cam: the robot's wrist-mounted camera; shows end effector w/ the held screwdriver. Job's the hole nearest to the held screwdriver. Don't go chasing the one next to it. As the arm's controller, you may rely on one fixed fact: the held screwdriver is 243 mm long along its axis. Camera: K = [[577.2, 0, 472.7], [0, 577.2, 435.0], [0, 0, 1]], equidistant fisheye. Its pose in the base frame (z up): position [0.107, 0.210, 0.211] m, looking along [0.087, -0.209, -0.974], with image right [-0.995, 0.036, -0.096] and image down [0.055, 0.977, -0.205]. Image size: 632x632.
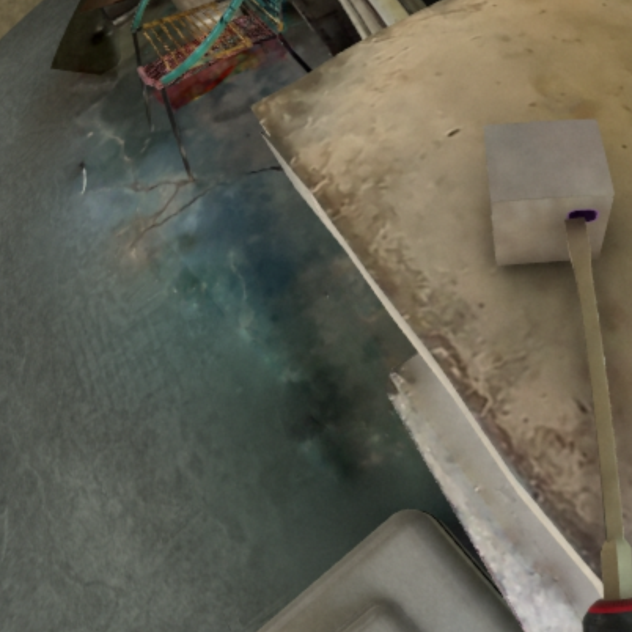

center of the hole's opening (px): (582, 216)
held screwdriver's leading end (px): (574, 218)
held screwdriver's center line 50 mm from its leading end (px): (593, 339)
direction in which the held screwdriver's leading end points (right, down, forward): [-0.07, -0.98, 0.20]
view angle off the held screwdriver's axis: 57.9°
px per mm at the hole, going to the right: 2.6
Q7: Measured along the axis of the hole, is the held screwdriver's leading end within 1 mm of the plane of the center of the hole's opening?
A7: yes
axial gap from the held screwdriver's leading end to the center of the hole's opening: 0.6 mm
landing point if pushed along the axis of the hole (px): (574, 217)
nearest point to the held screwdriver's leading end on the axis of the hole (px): (582, 217)
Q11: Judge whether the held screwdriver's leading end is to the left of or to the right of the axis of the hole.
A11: left
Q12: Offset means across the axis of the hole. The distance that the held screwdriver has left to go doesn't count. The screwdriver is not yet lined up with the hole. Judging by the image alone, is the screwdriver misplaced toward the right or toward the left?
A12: Toward the left
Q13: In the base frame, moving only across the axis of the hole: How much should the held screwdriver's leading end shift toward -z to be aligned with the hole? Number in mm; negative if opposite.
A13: -0.7
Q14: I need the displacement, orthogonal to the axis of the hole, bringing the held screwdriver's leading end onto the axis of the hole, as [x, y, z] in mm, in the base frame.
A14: [-3.2, -0.1, 0.7]
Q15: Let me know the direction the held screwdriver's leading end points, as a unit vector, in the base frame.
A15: [0.03, -1.00, 0.01]
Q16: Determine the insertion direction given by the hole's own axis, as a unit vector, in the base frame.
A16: [0.03, -1.00, 0.00]
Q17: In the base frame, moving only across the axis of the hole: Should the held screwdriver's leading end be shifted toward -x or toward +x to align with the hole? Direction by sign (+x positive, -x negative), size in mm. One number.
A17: -3.2
